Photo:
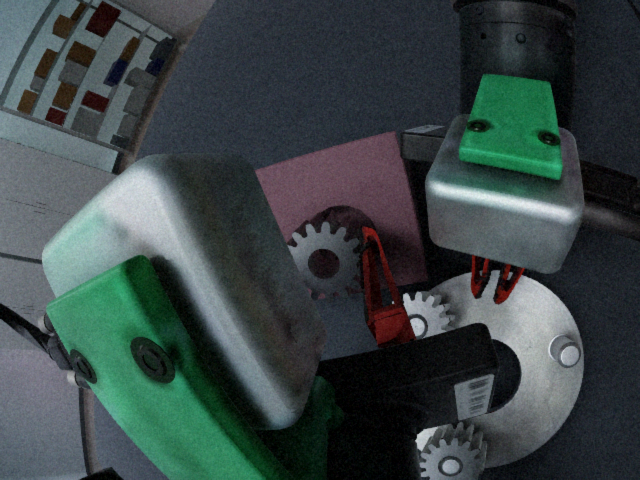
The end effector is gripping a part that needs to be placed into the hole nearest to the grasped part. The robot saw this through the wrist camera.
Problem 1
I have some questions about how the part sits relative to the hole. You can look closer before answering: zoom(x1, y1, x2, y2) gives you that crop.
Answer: zoom(240, 170, 400, 330)
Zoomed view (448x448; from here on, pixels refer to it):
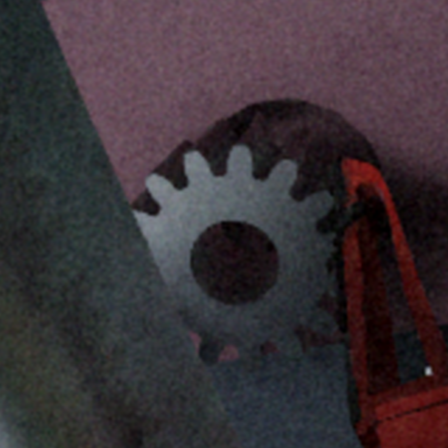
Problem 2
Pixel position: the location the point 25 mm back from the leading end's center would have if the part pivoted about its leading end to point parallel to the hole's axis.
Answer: (221, 229)
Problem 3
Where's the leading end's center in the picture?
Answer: (257, 217)
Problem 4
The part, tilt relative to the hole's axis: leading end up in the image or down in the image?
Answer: up
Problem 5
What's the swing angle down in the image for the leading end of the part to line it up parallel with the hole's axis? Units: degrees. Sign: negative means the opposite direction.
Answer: 13.4
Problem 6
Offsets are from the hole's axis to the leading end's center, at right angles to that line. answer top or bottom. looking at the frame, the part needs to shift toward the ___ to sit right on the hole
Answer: top
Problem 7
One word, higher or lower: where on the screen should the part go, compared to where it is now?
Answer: higher
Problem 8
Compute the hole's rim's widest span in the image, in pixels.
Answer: 210 px
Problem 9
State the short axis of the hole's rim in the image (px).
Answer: 203 px
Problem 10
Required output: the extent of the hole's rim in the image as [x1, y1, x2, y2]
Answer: [183, 99, 388, 308]
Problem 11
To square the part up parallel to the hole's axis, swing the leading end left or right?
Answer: right
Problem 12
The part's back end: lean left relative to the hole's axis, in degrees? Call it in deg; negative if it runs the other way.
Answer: -5.1
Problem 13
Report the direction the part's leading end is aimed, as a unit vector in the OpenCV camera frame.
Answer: [0.19, -0.29, 0.94]
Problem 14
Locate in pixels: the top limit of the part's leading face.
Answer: (253, 113)
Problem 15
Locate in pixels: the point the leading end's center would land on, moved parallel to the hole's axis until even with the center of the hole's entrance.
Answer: (266, 214)
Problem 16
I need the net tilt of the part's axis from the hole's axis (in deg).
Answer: 14.3°
